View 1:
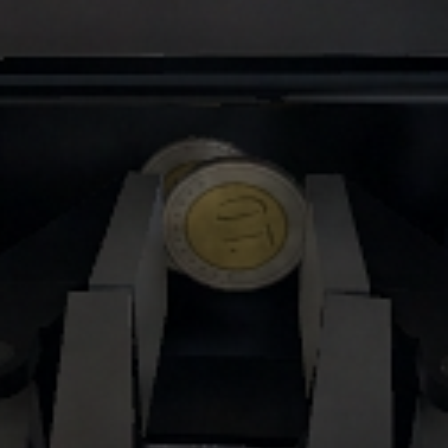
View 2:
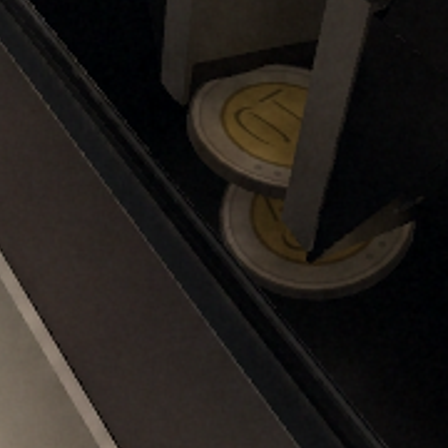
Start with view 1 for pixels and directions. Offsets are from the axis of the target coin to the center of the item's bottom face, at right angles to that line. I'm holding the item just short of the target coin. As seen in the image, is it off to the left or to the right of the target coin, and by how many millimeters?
To the right, 7.1 mm
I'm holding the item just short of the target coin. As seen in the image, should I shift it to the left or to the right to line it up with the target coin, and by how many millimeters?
To the left, 7.1 mm
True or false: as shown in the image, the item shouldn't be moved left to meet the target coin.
False
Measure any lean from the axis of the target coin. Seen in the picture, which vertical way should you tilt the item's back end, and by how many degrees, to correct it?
Up, 18.2°
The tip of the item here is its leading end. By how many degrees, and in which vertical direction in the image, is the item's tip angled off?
18.2° up
